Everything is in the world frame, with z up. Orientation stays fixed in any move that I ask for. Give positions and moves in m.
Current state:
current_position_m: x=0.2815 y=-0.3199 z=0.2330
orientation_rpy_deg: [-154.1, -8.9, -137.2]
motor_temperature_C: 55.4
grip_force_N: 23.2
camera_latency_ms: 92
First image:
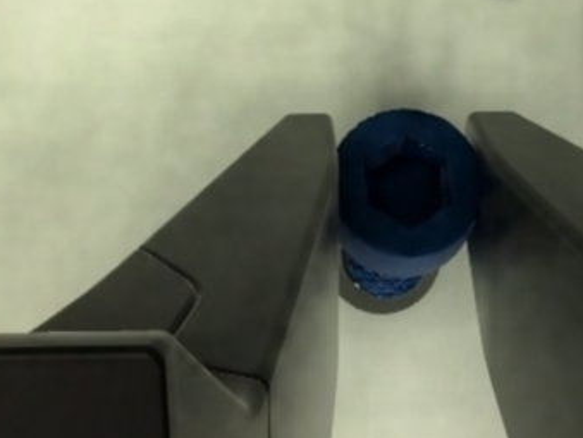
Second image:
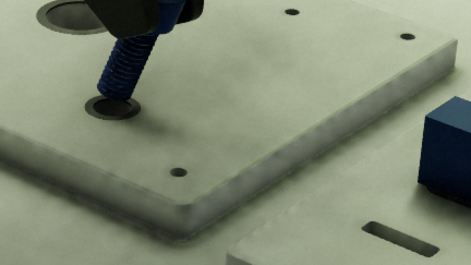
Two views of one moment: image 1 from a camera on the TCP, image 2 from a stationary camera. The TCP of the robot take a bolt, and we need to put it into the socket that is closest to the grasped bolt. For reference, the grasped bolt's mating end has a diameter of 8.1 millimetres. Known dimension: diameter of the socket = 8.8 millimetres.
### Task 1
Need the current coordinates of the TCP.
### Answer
x=0.2815 y=-0.3199 z=0.2330
